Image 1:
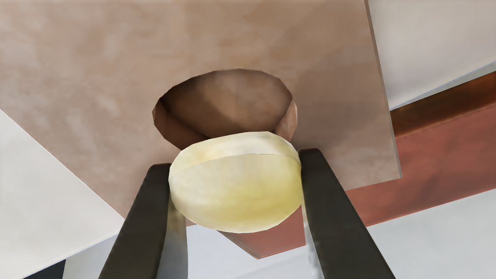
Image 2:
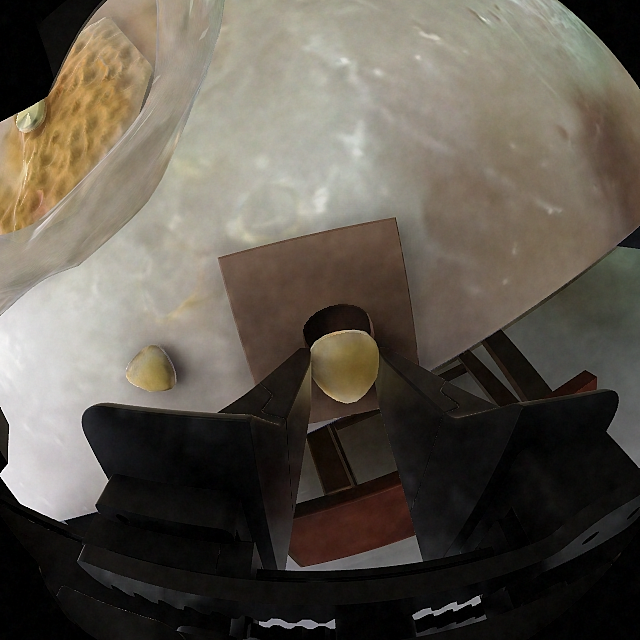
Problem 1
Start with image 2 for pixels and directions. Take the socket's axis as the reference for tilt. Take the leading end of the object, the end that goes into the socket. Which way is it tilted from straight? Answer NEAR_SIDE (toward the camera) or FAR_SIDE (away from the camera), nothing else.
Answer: NEAR_SIDE

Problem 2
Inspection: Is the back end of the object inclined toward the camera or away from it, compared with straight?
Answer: The back end is inclined 11° away from the camera.

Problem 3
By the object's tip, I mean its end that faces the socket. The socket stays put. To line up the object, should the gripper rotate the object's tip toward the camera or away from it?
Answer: Rotate the tip 11° away from the camera.

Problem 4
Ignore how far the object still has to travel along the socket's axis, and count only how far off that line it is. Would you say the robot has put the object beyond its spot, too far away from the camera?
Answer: Yes

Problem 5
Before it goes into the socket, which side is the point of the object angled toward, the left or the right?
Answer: It's angled toward the right.

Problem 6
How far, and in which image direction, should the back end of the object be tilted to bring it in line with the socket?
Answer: 3° to the right

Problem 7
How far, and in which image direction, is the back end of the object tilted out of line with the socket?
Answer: 3° to the left
